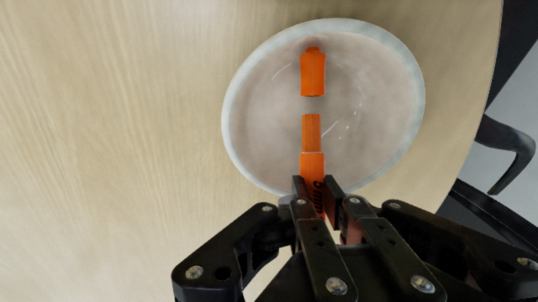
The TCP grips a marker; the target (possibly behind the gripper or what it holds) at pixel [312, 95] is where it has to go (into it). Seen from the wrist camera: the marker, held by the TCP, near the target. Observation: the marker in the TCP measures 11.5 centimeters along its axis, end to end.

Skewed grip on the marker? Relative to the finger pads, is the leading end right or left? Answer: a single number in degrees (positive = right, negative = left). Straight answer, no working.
0

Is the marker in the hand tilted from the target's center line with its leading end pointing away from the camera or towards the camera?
away

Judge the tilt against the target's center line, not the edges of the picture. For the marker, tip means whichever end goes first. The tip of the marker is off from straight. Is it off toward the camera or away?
away

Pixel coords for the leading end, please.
(311, 115)

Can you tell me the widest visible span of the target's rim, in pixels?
21 px

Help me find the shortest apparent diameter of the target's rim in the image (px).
1 px

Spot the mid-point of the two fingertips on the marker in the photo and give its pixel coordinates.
(311, 187)

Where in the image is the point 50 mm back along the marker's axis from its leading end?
(312, 185)

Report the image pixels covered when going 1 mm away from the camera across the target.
0.1

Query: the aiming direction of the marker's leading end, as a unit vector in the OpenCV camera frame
[-0.02, -1.00, -0.01]

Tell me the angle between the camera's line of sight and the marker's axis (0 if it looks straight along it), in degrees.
82 deg

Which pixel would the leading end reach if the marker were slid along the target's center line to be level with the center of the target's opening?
(311, 95)

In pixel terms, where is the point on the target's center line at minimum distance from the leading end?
(312, 114)
